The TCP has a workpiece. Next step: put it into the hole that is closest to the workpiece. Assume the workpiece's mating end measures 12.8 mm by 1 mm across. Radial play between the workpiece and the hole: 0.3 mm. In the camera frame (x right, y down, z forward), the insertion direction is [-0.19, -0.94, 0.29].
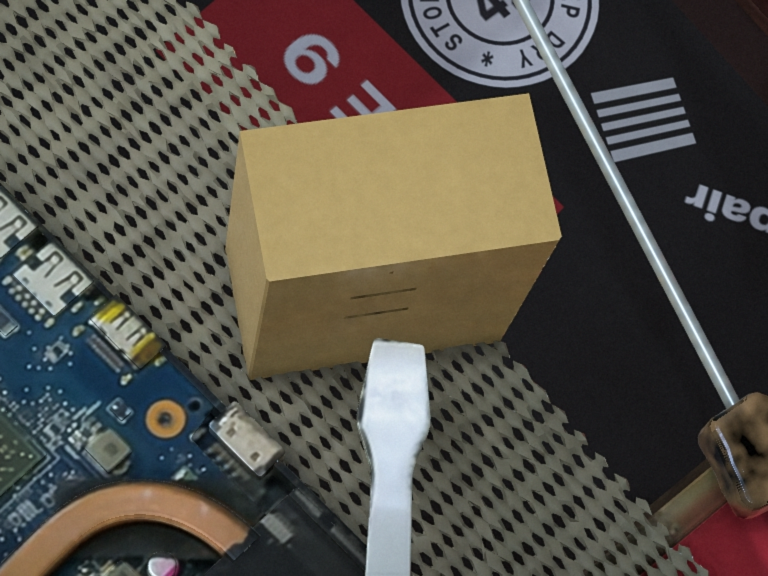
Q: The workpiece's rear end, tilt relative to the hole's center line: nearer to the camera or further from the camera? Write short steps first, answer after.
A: If it were straight, the workpiece would be seen about 75° from end-on
It's seen about 72° from end-on
Its rear end leans 75 - 72 = 3° nearer to the camera, so its leading end points further from the camera
Answer: Nearer
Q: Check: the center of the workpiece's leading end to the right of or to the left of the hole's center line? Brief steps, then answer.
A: Leading end at (398, 338), hole at (383, 293)
Gap along the axis ≈ 10.6 mm
Pushed straight in, it lands at (387, 287)
Its miss has a component of 5.6 px to the right
Scale that way ≈ 5.12 px/mm
Offset = 5.6 / 5.12 = 1.1 mm
Answer: Right
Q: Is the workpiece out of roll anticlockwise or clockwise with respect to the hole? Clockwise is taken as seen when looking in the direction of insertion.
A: Anticlockwise
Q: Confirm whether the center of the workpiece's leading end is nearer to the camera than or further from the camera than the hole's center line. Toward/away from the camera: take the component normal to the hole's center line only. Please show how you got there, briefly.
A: Leading end at (398, 338), hole at (383, 293)
Gap along the axis ≈ 10.6 mm
Pushed straight in, it lands at (387, 287)
Its miss has a component of 5.2 px nearer to the camera
Scale that way ≈ 1.49 px/mm
Offset = 5.2 / 1.49 = 3.5 mm
Answer: Nearer
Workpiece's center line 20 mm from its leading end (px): (394, 439)
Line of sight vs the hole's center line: 73 degrees
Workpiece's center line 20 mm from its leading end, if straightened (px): (418, 438)
